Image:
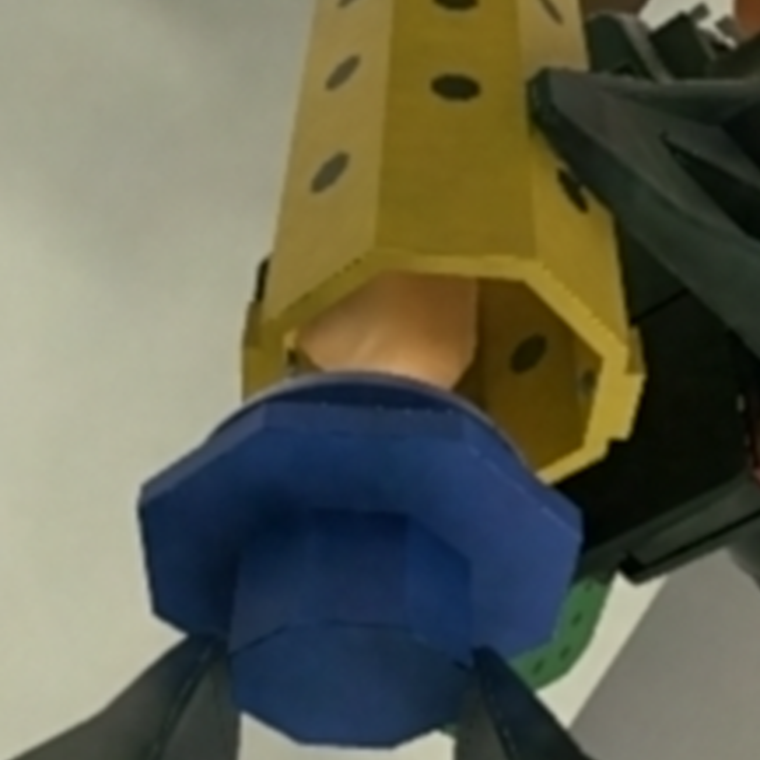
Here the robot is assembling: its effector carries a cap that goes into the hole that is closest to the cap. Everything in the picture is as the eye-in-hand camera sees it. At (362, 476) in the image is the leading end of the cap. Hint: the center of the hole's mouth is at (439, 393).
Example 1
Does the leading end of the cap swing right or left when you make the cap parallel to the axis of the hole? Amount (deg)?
0°
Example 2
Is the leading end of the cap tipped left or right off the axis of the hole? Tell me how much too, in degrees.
0°
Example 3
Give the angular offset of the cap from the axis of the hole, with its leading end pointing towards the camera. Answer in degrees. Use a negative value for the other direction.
0
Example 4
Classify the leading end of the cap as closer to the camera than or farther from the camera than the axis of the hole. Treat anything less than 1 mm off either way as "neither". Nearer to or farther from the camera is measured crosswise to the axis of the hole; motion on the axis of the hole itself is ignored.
closer
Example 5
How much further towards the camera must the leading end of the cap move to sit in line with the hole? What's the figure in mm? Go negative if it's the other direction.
-5.5
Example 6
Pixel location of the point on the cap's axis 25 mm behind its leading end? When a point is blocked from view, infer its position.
(349, 658)
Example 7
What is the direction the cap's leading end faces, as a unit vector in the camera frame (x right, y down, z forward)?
[0.04, -0.73, 0.68]
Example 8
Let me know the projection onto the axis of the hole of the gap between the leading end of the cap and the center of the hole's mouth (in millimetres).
19.6 mm
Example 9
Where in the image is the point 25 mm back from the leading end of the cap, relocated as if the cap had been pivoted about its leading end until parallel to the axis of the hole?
(349, 658)
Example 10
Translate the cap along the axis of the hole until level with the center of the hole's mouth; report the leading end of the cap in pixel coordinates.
(370, 359)
